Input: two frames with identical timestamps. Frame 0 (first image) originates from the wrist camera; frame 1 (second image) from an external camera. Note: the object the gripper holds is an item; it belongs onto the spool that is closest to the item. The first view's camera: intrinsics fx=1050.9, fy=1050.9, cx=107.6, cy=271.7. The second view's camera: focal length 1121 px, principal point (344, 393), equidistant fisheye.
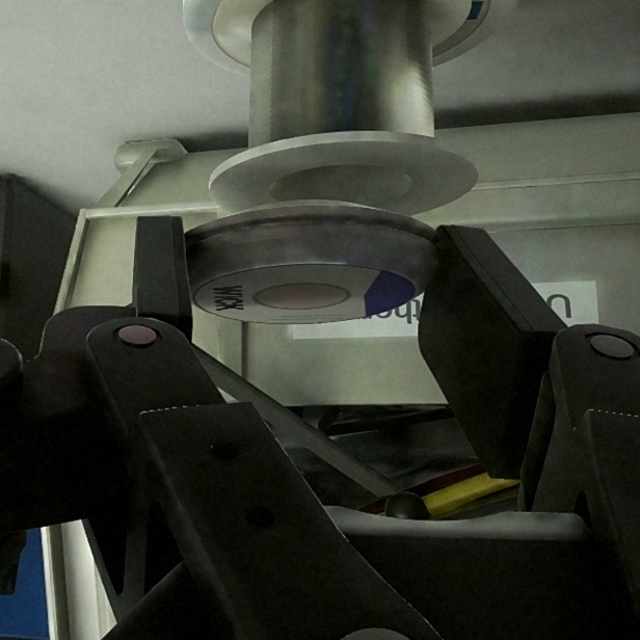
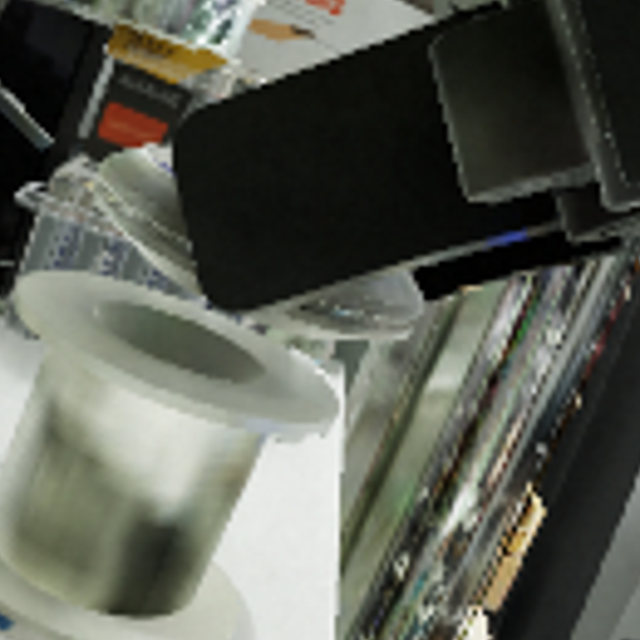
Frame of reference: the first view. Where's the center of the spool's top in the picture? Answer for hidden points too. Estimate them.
(340, 189)
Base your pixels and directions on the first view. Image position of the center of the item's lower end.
(301, 229)
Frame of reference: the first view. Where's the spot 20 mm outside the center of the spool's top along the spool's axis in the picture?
(341, 307)
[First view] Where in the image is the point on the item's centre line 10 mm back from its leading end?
(303, 288)
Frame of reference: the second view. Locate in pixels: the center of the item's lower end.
(240, 286)
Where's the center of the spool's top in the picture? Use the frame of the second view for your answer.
(178, 338)
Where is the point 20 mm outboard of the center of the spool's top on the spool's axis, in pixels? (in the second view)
(238, 185)
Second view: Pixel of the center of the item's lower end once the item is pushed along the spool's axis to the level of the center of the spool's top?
(218, 343)
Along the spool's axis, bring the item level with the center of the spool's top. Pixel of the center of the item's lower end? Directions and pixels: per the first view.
(301, 184)
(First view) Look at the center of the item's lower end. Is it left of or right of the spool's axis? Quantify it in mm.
left, 6.3 mm
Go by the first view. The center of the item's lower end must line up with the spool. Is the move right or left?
right
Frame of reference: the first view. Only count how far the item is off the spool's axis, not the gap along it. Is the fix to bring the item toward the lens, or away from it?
Away from the lens, 3.3 mm.
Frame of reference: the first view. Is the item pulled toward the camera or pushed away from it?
pulled
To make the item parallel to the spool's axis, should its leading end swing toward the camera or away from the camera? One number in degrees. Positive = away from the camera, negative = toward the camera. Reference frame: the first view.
-4
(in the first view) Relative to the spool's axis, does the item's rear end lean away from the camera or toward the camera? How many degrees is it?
toward, 4°
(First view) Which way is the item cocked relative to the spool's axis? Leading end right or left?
left
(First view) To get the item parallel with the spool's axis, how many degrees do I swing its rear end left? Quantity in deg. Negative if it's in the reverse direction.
2
